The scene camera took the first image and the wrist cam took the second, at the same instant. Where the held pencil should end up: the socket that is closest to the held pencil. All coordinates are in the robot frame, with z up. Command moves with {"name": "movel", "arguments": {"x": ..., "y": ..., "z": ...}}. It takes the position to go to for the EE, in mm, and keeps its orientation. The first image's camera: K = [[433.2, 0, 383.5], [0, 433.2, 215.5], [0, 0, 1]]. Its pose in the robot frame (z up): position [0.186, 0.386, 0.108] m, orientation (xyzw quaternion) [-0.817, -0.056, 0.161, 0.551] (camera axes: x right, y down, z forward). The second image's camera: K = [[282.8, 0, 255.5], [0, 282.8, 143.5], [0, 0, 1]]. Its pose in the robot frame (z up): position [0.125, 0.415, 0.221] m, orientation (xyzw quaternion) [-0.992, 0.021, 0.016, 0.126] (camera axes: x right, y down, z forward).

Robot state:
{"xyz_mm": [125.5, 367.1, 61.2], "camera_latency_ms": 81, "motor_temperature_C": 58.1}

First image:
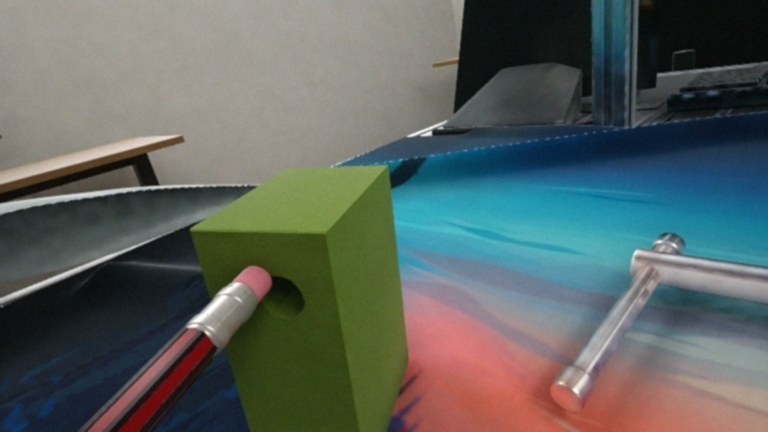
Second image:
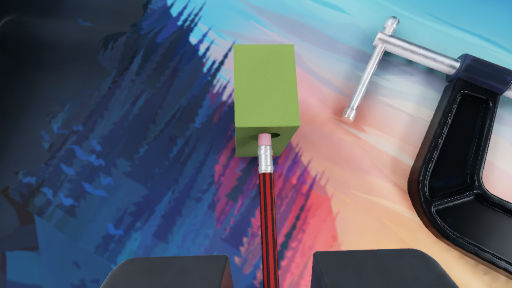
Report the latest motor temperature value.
58.1 C
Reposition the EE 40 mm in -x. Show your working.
Now at [125.5, 367.1, 61.2]
Move by [-40.0, 0.0, 0.0]
x: 125.5 - 40.0 = 85.5
y: 367.1 + 0.0 = 367.1
z: 61.2 + 0.0 = 61.2
Answer: {"name": "movel", "arguments": {"x": 85.5, "y": 367.1, "z": 61.2}}
